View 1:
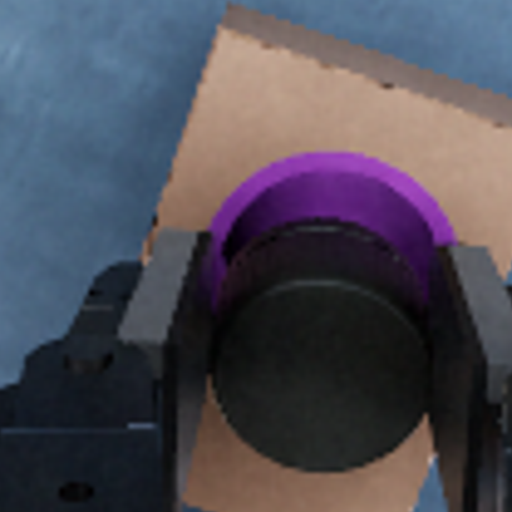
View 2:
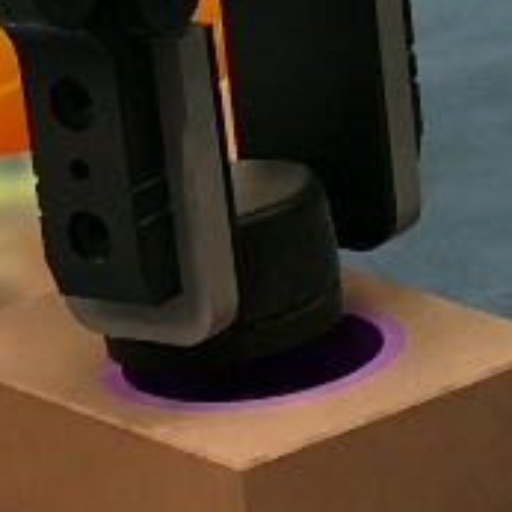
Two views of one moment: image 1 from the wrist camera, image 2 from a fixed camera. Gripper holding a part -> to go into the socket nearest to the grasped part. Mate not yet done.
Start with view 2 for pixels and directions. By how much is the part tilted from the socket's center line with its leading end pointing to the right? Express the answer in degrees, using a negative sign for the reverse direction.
+4
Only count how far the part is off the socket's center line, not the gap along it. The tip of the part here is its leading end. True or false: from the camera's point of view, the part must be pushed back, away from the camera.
False
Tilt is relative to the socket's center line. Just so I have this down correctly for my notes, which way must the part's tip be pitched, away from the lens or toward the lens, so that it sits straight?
Away
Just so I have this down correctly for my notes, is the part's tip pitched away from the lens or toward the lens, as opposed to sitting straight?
Toward
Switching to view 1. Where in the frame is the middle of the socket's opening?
(330, 277)
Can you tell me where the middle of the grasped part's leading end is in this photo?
(319, 312)
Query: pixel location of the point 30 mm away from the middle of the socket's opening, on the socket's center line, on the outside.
(338, 376)
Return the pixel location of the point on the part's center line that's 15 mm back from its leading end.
(322, 370)
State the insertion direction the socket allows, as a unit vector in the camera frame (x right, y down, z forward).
[0.06, -0.17, 0.98]
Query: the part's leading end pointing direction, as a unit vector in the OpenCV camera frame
[0.06, -0.26, 0.97]
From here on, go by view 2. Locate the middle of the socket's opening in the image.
(252, 354)
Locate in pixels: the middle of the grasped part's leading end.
(227, 331)
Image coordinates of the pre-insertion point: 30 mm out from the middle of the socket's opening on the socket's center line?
(221, 114)
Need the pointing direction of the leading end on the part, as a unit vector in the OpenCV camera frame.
[0.20, 0.94, 0.27]
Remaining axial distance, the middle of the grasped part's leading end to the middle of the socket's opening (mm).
1.9 mm
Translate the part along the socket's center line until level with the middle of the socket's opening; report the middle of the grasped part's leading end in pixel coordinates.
(229, 346)
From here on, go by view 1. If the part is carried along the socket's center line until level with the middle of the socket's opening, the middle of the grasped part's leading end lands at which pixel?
(319, 306)
